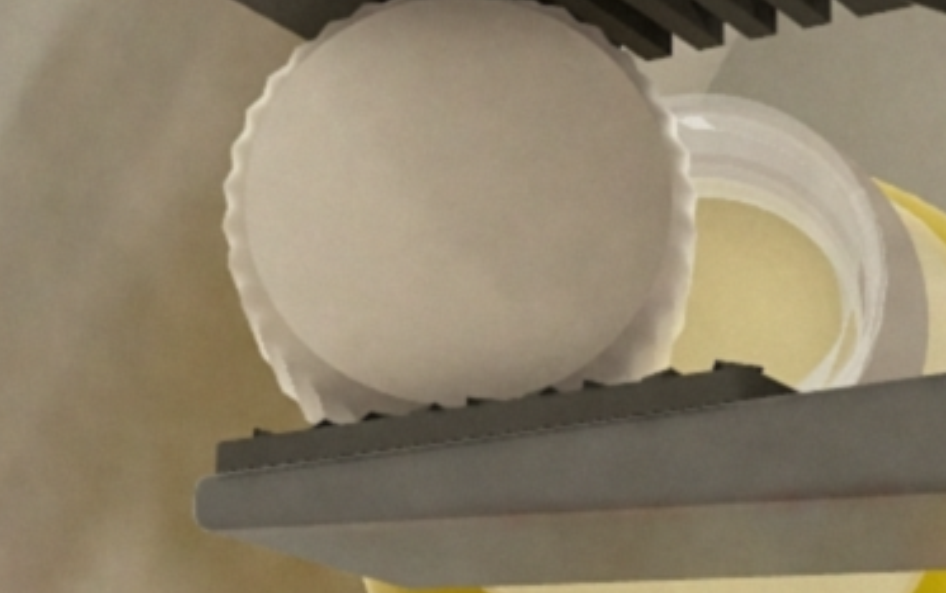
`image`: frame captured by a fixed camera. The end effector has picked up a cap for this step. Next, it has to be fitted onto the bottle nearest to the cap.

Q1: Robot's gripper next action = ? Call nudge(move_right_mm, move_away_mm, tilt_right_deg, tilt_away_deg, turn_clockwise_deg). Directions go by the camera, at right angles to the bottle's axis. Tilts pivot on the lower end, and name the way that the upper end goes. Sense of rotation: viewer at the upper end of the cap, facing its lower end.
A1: nudge(16.0, 0.0, -2, 1, 0)
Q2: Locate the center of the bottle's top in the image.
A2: (700, 263)
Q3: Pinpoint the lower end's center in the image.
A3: (469, 273)
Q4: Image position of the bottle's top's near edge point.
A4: (725, 436)
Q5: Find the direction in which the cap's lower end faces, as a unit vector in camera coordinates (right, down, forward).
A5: [-0.03, 0.16, 0.99]
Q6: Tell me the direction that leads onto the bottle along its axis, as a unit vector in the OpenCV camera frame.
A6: [0.01, 0.18, 0.98]
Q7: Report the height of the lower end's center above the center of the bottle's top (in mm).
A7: 4.4 mm
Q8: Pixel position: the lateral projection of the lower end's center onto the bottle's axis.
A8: (700, 242)
